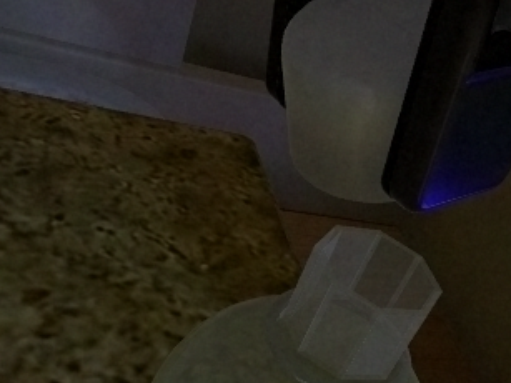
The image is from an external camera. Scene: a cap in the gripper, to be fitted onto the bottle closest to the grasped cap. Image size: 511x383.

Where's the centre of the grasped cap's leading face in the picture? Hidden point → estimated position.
[376, 142]
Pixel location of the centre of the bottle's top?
[380, 269]
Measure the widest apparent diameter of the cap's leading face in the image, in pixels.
175
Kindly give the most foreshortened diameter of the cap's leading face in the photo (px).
113
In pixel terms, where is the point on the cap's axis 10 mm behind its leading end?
[377, 87]
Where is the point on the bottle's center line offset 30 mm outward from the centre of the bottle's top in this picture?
[472, 102]
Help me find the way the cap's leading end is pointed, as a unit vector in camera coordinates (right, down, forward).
[0.05, 0.56, 0.83]
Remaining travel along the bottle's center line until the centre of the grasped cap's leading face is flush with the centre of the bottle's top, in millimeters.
14 mm
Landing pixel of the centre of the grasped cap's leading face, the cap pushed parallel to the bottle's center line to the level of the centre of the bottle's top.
[343, 213]
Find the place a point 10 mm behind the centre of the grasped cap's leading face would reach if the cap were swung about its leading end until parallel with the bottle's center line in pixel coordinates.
[403, 85]
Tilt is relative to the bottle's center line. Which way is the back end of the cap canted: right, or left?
It's canted left.
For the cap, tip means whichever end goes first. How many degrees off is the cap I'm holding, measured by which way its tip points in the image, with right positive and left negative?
19°
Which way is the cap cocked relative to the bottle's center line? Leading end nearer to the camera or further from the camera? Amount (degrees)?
18° further
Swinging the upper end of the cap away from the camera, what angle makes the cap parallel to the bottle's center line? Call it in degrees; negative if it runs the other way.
18
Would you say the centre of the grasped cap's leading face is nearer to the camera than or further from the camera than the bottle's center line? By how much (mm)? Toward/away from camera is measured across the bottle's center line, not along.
10 mm further
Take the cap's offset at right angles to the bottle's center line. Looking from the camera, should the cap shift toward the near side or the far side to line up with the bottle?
Near side
